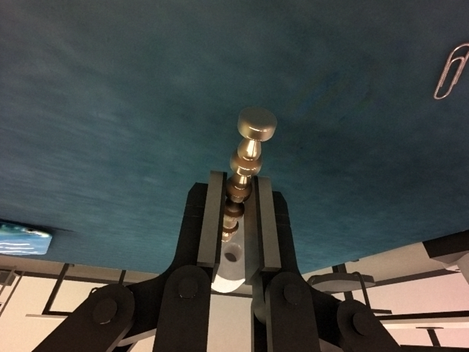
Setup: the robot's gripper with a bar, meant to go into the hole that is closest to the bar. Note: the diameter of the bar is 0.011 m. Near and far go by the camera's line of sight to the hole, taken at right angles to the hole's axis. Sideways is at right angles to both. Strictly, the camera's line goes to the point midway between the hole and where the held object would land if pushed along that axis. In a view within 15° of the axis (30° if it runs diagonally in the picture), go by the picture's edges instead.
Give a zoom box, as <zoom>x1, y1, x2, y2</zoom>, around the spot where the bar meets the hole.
<zoom>150, 170, 250, 270</zoom>
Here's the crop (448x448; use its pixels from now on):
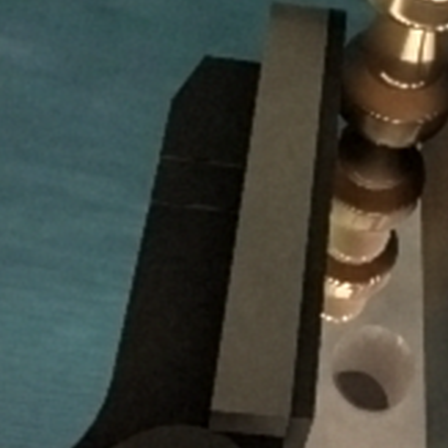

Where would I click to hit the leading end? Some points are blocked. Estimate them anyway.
(334, 300)

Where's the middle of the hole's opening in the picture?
(373, 367)

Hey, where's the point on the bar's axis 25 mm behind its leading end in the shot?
(363, 199)

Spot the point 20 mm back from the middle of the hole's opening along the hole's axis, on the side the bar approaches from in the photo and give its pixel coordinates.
(397, 320)

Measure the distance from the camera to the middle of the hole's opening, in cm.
14.9 cm

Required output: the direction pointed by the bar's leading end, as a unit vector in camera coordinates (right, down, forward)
[-0.16, 0.63, 0.76]

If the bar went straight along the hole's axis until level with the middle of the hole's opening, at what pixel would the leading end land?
(314, 354)

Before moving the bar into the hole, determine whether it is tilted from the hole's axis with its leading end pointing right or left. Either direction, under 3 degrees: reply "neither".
neither

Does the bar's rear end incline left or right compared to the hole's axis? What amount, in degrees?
Left, 2 degrees

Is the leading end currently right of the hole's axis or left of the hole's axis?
Left

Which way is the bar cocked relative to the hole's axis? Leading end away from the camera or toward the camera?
Toward

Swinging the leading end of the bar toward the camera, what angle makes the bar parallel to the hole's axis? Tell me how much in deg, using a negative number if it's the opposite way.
-4
